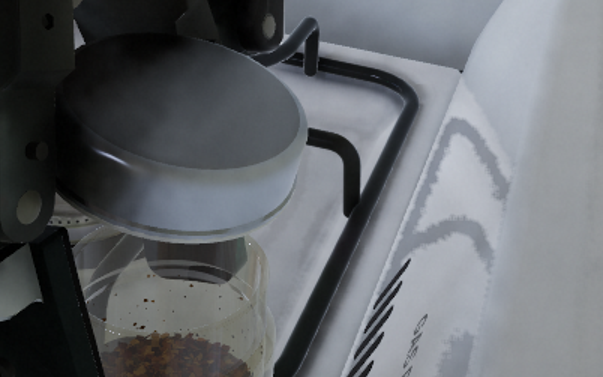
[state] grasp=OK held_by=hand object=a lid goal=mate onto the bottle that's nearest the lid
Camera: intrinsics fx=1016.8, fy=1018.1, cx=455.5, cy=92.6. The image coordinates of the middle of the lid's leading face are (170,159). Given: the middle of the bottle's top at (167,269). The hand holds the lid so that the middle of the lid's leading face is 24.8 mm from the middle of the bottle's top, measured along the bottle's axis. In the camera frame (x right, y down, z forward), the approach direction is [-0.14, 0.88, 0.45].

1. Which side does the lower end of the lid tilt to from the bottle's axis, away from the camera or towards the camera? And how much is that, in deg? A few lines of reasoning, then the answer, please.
If it were straight, the lid would be seen about 58° from end-on
It's seen about 54° from end-on
Its upper end leans 58 - 54 = 4° towards the camera, so its lower end points away from the camera
Answer: away, 4°
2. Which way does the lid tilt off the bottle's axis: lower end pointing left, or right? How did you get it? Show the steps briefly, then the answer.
Lower end at (170,159)
10 mm back along its center line: (181,114)
If it were straight, that would be at (171,111)
The difference has a component of 10.3 px right
At about 5.87 px/mm, that's 10.3 / 5.87 = 1.8 mm
Its upper end leans asin(1.8 / 10) = 10° that way, so its lower end points left
Answer: left
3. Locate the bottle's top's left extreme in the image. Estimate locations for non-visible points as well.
(58,272)
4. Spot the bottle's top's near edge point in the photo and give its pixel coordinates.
(166,338)
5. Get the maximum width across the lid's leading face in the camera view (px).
264 px
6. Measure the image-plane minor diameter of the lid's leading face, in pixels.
153 px
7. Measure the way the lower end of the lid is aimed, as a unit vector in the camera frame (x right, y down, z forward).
[-0.33, 0.82, 0.47]
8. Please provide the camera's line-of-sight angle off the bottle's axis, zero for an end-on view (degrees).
52°
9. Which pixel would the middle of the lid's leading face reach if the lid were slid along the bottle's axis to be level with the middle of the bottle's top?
(168,269)
